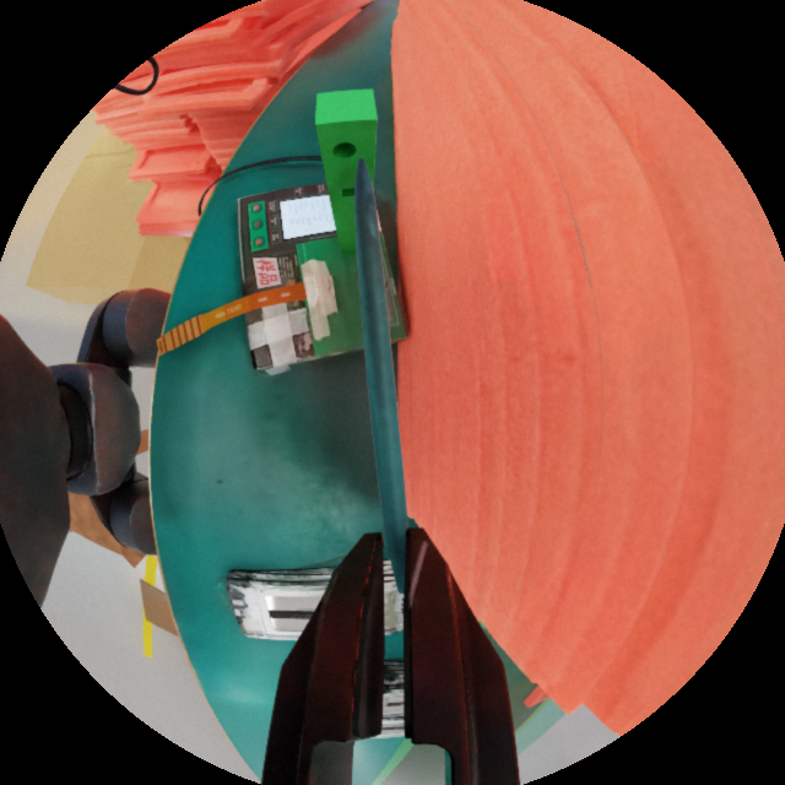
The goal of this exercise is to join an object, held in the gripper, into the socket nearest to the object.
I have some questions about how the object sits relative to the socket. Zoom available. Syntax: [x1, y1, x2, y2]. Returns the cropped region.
[280, 100, 410, 230]
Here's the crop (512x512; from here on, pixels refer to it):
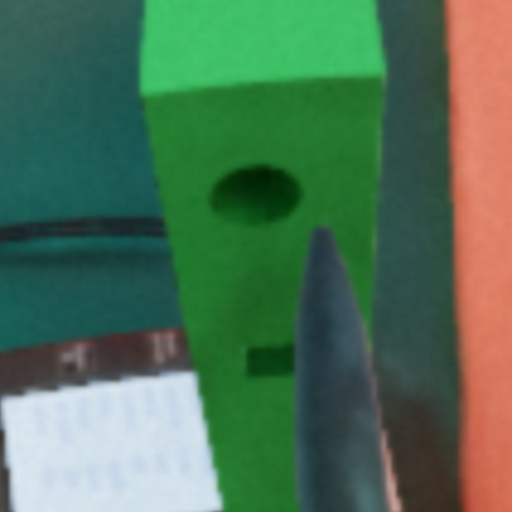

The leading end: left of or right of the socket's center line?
Right

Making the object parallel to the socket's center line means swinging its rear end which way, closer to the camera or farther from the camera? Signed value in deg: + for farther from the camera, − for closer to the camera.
5

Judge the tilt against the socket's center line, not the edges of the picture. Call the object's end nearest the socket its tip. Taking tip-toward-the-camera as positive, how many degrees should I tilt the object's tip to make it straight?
5 degrees
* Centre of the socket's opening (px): (255, 196)
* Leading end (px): (321, 231)
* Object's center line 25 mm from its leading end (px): (338, 437)
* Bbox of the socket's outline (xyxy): [208, 165, 302, 226]
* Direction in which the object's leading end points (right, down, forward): [-0.10, -0.99, 0.03]
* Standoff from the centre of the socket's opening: 6.4 mm
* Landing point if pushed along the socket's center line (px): (317, 185)
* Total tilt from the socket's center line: 5°
